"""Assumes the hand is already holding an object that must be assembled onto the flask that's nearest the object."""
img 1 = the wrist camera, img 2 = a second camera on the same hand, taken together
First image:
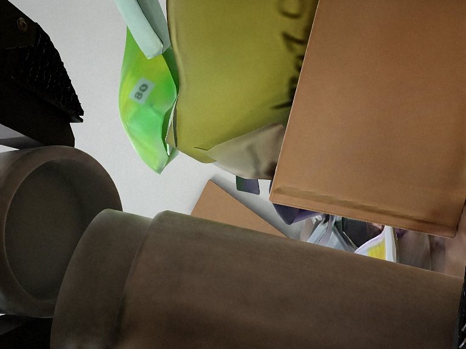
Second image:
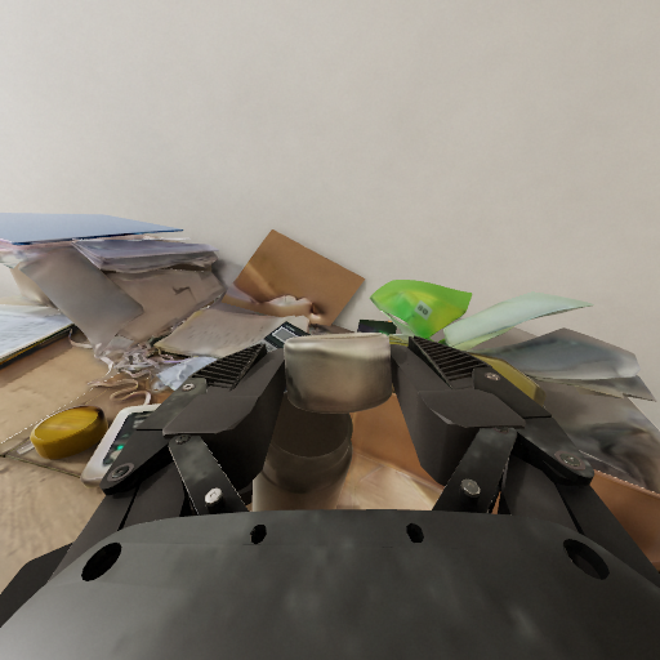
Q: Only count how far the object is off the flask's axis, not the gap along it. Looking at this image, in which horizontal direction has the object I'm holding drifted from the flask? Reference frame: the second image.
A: To the right.
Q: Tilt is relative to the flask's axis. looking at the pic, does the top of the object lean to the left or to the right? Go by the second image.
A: left
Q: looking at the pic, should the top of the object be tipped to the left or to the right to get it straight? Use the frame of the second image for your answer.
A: right
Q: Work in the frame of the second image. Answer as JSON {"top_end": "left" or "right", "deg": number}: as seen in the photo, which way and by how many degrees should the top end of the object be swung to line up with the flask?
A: {"top_end": "right", "deg": 14}
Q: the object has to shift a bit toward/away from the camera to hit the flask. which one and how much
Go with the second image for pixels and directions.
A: toward, 10.3 mm
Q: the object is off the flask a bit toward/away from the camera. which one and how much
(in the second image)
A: away, 10.3 mm
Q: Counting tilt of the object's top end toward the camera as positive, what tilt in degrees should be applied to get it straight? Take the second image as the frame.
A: 24°
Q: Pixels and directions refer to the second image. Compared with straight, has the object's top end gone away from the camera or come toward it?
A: Away
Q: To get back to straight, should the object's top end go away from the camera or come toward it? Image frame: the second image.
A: Toward
